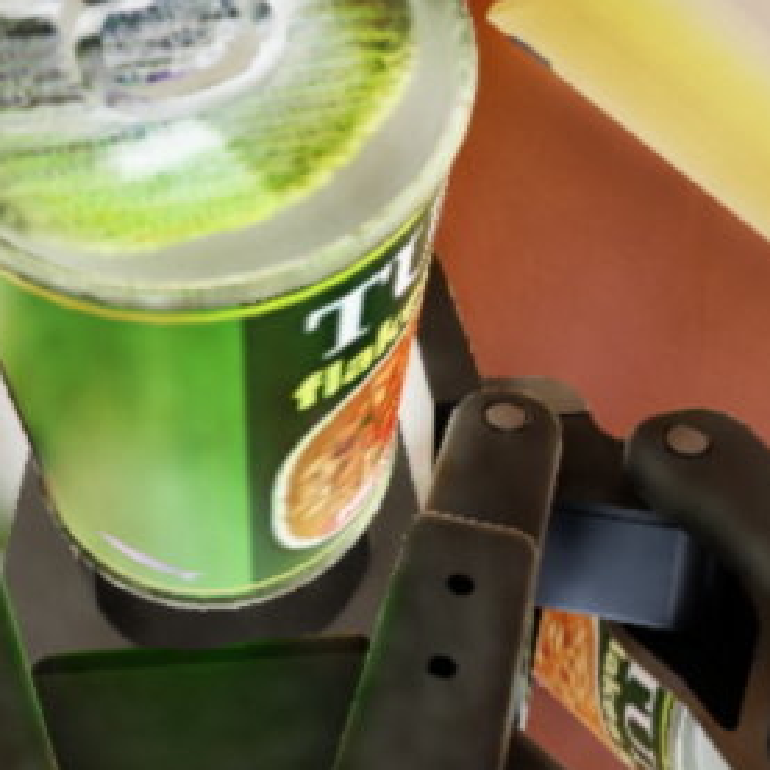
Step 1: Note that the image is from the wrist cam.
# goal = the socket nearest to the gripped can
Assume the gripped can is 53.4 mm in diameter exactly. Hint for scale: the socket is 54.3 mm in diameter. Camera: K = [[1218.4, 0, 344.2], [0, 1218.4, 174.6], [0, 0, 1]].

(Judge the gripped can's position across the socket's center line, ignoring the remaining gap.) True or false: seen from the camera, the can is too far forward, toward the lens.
True

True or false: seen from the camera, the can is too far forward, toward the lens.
True
